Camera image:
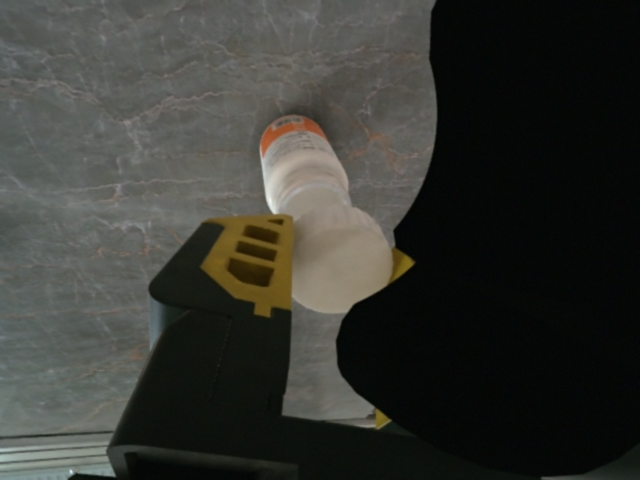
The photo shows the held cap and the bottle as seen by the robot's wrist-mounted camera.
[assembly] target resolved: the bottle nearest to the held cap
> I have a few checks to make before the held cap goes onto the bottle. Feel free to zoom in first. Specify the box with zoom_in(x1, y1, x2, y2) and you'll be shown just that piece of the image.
zoom_in(230, 110, 420, 300)
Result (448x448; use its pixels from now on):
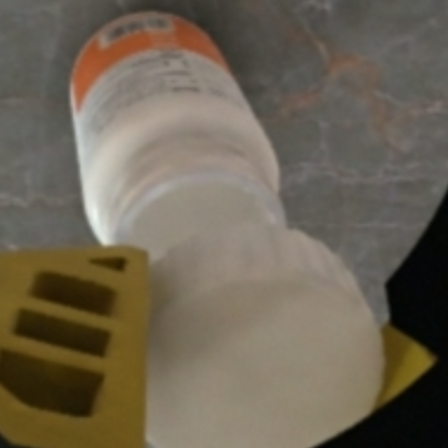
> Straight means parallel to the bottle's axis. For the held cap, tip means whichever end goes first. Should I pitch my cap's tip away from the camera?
No.
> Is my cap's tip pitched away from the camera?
Yes.
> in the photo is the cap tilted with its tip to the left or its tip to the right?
right
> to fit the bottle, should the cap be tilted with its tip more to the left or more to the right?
left
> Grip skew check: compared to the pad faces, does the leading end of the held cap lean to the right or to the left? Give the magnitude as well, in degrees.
Left, 2°
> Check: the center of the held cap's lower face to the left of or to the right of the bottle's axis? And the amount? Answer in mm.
Right, 2.7 mm
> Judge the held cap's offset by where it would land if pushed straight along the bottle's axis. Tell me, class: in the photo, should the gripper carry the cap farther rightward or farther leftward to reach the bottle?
It should carry it farther leftward.
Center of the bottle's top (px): x=202, y=250
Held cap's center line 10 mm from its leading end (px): x=252, y=366
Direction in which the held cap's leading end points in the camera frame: [-0.08, -0.50, 0.86]
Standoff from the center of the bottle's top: 27.1 mm
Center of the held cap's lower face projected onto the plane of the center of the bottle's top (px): x=214, y=245
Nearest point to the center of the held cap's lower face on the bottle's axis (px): x=230, y=339
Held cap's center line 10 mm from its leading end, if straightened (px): x=258, y=373
